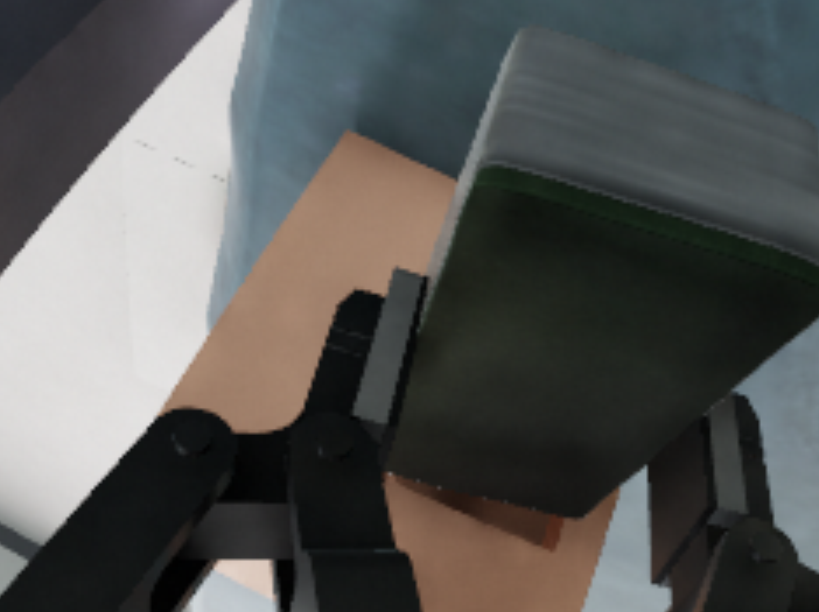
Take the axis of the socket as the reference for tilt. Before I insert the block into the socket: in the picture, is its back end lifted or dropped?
Dropped
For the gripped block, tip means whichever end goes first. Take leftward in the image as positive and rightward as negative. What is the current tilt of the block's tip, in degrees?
-3.7°
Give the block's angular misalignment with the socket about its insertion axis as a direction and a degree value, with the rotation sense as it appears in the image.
anticlockwise 9.9 deg
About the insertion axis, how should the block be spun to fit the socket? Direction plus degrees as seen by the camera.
CW 9.9°
